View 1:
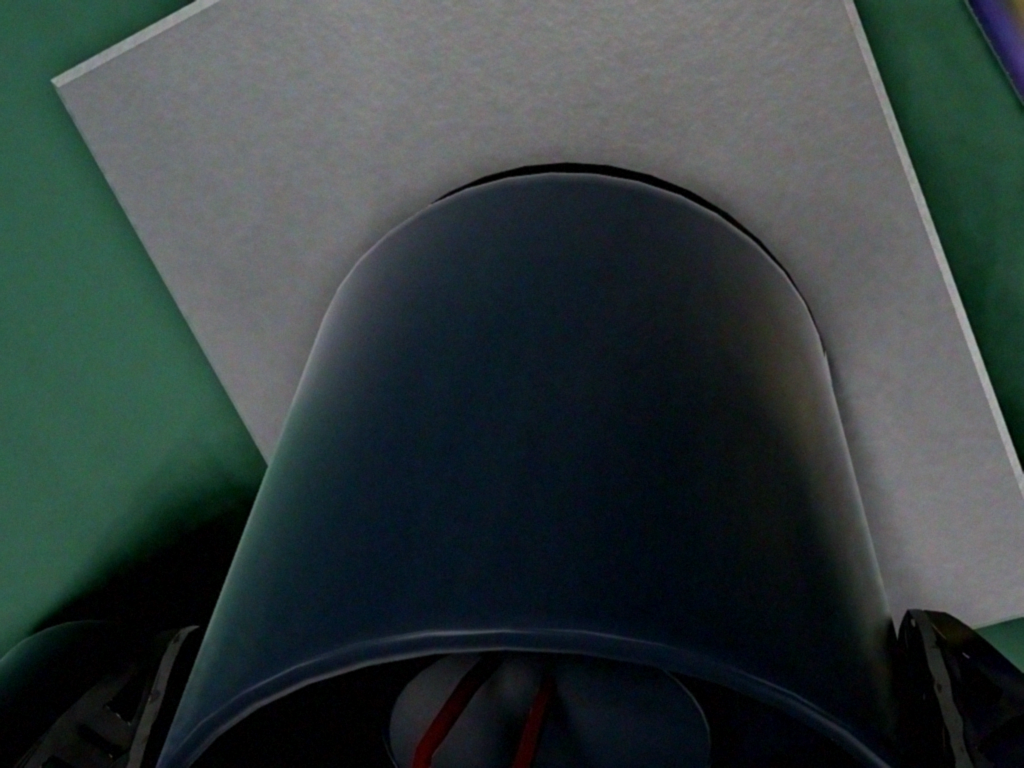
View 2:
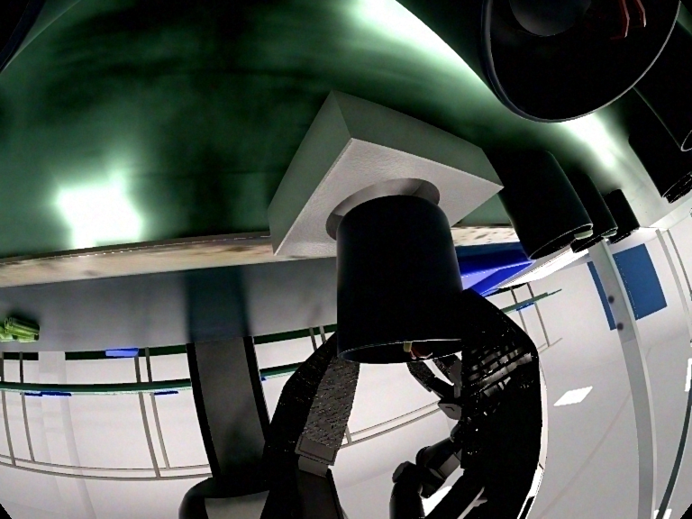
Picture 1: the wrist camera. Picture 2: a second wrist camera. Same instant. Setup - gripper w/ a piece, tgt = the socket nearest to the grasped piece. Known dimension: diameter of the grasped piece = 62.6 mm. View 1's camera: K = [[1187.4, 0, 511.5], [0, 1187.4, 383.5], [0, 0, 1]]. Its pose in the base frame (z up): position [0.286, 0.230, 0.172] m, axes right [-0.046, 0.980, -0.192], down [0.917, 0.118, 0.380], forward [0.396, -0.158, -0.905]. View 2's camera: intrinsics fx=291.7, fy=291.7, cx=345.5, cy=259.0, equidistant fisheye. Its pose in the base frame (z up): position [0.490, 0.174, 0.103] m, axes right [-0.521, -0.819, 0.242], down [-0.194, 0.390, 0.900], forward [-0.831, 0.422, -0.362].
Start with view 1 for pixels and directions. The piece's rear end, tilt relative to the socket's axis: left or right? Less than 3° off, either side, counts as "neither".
right

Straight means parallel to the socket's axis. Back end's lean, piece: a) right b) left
a

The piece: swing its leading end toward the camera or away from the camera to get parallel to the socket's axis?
away

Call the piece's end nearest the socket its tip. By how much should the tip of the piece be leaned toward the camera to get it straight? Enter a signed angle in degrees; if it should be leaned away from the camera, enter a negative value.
-10.0°

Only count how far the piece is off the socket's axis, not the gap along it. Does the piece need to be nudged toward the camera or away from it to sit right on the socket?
Away from it
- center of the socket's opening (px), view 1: (574, 411)
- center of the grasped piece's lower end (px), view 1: (566, 395)
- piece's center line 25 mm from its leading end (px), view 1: (559, 530)
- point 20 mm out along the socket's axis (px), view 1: (549, 479)
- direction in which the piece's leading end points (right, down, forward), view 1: [0.07, -0.58, 0.81]
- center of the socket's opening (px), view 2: (384, 215)
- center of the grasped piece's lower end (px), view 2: (392, 229)
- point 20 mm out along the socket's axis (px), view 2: (395, 247)
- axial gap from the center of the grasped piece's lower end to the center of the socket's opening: 7.3 mm
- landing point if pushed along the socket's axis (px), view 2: (388, 218)
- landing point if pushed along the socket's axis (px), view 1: (574, 373)
